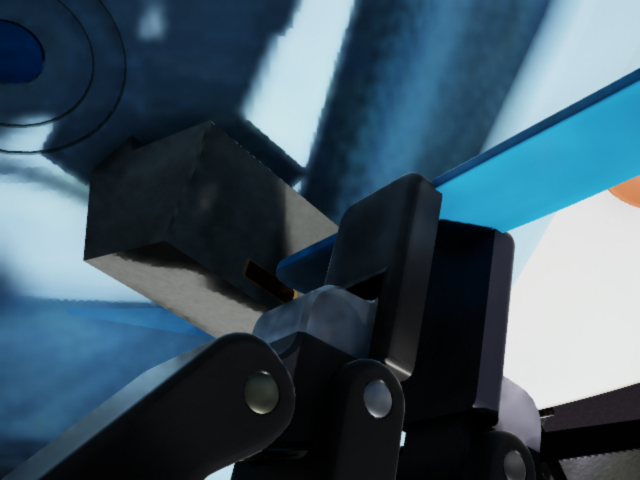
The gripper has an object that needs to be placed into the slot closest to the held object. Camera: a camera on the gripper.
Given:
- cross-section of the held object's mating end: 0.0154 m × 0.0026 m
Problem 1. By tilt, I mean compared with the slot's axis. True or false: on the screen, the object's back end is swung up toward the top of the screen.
True
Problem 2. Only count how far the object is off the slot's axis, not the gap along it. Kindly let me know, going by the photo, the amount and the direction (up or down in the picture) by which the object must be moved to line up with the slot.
Up, 1.1 mm
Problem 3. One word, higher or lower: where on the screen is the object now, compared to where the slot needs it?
lower
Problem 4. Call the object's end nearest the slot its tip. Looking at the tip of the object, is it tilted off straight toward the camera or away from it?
Away
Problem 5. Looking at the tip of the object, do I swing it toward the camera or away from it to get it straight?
Toward
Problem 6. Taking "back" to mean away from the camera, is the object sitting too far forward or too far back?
too far forward
